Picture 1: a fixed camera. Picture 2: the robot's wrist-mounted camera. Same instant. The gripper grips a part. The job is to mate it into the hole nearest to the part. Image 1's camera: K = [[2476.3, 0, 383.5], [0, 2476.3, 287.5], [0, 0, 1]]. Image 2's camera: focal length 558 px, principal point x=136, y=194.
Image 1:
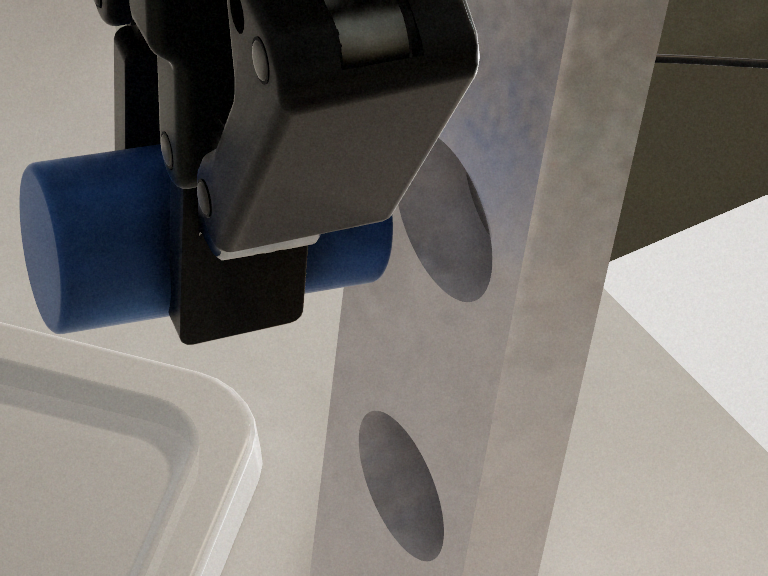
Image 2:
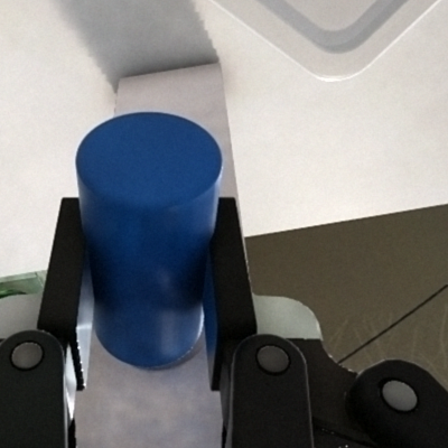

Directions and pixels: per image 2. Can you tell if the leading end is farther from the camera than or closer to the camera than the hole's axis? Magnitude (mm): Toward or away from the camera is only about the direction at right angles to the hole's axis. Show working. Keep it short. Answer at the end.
Image 2: leading end at x=147, y=319, hole at x=159, y=322
Image 1: leading end at x=364, y=199, hole at x=442, y=216
Let g be the gap along the axis, d the offset away from image 2's camera, and s the offset to the right in image 2
s ≈ -3.0 mm
In image 2 it looks 1.5 mm out along the axis: 0.61 g + 0.8 d + 0.01 s = 1.5
In image 1 it looks 11.6 mm out along the axis: 0.9 g + 0.26 d + 0.36 s = 11.6
Solving: g = 17.4 mm, d = -11.3 mm
=> 11.3 mm closer
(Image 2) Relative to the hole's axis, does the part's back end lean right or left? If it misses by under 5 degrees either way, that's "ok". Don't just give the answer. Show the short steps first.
Leading end at x=147, y=319
50 mm back along its center line: x=148, y=181
If it were straight, that would be at x=102, y=175
The difference has a component of 42.3 px right
At about 4.86 px/mm, that's 42.3 / 4.86 = 8.7 mm
Its back end leans asin(8.7 / 50) = 10° that way, so its leading end points left
=> Right
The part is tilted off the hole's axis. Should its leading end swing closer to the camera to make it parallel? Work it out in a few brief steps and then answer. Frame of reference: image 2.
If it were straight, the part would be seen about 38° from end-on
It's seen about 33° from end-on
Its back end leans 38 - 33 = 5° closer to the camera, so its leading end points farther from the camera
=> Yes
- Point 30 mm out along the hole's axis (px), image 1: x=297, y=269
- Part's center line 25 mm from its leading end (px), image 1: x=227, y=220
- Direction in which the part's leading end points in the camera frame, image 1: [0.93, -0.16, 0.33]
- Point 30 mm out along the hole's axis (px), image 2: x=139, y=255
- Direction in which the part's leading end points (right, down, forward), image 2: [0.01, 0.72, 0.69]
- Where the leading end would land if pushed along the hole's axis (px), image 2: x=159, y=356
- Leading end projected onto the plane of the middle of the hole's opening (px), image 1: x=449, y=169
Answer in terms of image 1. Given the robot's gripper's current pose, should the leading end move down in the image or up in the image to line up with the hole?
Down
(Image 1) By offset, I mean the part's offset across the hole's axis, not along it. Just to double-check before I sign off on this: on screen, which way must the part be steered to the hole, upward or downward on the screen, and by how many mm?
Downward, 7.5 mm
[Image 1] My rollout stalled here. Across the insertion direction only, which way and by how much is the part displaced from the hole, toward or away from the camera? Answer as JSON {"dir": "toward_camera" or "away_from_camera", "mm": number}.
{"dir": "toward_camera", "mm": 8.9}
